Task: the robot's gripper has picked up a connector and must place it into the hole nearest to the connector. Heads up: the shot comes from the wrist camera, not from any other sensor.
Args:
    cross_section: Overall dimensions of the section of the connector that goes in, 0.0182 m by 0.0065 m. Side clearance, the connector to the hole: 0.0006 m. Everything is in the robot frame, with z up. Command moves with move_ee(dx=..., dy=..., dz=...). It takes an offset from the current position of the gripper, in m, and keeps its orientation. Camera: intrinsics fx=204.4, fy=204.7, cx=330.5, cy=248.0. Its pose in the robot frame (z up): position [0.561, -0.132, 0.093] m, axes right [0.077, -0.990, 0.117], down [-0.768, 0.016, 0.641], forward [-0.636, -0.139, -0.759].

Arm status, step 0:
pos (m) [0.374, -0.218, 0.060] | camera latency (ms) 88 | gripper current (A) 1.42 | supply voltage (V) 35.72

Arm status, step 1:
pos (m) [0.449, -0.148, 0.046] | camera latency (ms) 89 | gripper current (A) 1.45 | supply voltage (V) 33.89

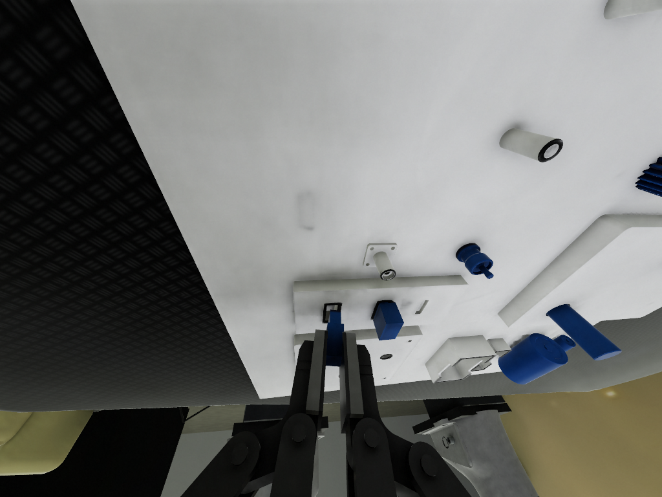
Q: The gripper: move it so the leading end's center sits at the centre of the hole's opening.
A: move_ee(dx=-0.007, dy=0.000, dz=-0.009)
